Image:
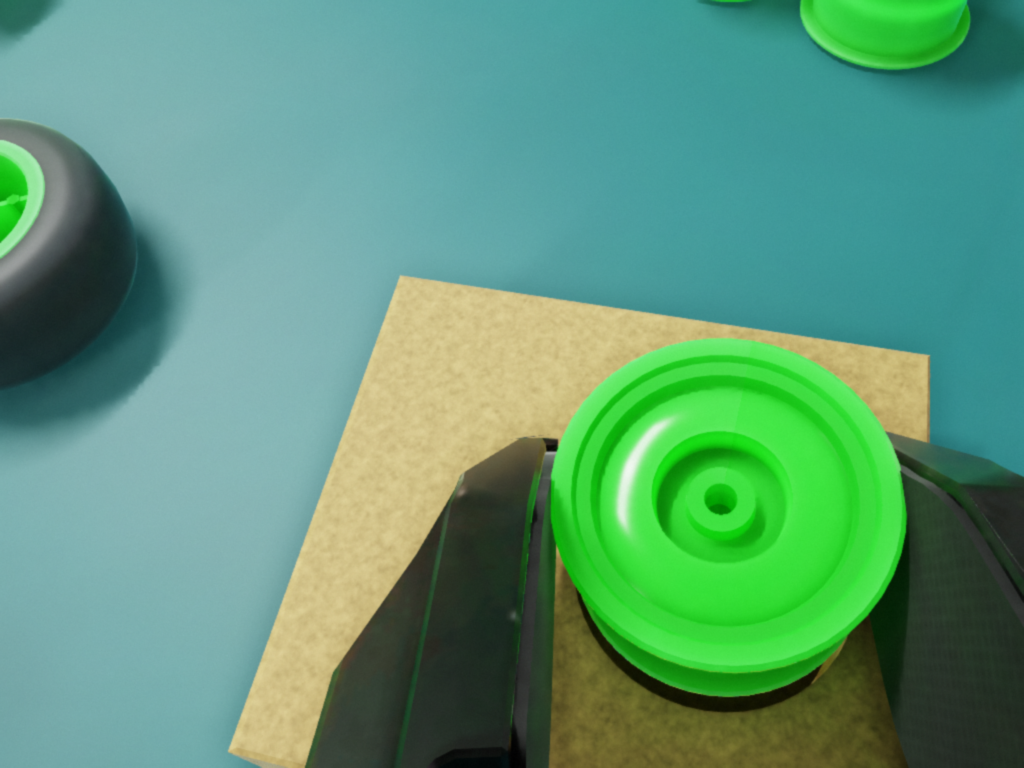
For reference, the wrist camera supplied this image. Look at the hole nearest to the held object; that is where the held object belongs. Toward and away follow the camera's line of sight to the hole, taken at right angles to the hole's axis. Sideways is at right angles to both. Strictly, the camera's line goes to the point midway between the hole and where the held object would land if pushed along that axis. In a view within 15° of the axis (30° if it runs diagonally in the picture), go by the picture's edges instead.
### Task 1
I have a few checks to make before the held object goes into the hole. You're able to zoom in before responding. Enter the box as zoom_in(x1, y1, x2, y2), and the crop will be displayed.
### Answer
zoom_in(470, 288, 950, 768)
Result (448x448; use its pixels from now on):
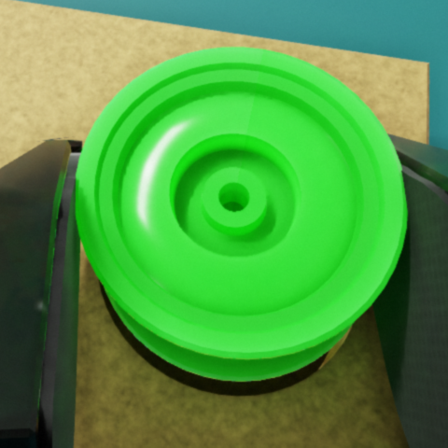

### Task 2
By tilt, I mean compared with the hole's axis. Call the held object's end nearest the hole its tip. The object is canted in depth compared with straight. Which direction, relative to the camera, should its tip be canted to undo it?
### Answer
Toward the camera

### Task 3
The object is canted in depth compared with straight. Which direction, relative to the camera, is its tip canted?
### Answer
Away from the camera

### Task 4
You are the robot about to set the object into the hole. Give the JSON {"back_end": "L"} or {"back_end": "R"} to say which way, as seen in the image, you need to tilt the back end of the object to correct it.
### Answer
{"back_end": "R"}

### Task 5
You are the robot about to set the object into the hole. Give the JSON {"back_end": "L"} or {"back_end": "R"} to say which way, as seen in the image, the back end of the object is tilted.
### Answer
{"back_end": "L"}

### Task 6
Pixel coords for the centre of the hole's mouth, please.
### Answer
(226, 260)

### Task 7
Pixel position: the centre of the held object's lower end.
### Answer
(230, 240)

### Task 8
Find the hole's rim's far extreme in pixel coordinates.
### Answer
(266, 152)

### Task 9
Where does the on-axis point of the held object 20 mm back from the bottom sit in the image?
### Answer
(234, 190)

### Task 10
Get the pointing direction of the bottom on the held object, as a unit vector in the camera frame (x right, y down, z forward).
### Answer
[0.18, 0.42, 0.89]

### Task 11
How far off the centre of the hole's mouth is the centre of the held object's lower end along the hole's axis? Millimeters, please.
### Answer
7.5 mm

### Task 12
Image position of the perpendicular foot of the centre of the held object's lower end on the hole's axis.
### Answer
(233, 240)

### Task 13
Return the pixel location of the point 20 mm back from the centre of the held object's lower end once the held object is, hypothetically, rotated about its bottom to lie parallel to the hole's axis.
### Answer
(254, 174)

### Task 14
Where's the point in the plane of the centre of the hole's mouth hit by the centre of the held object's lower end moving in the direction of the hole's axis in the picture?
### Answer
(223, 259)
